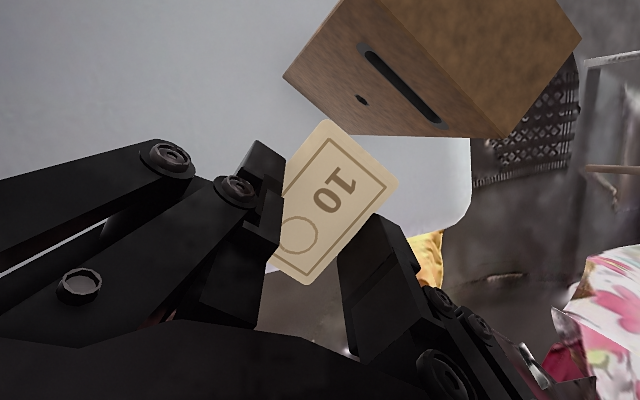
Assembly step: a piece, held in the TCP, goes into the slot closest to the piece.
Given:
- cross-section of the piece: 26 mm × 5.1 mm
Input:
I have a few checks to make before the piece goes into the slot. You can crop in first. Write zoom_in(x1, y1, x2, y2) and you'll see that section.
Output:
zoom_in(190, 0, 580, 390)
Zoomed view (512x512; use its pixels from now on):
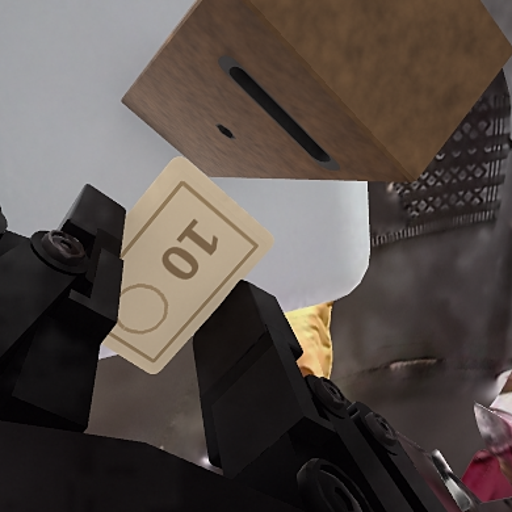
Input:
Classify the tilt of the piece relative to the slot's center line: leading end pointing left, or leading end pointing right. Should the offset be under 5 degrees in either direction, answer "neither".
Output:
neither
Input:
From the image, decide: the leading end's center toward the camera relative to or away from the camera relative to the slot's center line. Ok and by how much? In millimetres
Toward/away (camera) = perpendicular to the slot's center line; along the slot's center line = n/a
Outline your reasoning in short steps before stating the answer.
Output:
Leading end at (230, 197), slot at (281, 117)
Gap along the axis ≈ 18.5 mm
Pushed straight in, it lands at (290, 117)
Its miss has a component of 5.0 px toward the camera
Scale that way ≈ 2.25 px/mm
Offset = 5.0 / 2.25 = 2.2 mm
So: toward, 2.2 mm
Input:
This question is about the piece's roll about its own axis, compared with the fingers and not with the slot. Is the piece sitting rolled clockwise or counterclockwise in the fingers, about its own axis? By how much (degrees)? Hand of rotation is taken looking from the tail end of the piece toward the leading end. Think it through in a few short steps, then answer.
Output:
Across its leading end, its midline runs from (179, 152) to (275, 237)
Square in the fingers, that would run from (179, 152) to (276, 238)
So it's rolled about 1° clockwise
So: clockwise, 1 degree
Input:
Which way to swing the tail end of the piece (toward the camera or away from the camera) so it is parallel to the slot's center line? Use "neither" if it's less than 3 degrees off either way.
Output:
toward
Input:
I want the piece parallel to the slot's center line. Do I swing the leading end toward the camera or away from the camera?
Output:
away
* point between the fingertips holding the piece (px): (161, 272)
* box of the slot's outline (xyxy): [230, 67, 329, 162]
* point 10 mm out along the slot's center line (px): (249, 159)
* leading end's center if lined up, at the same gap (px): (223, 194)
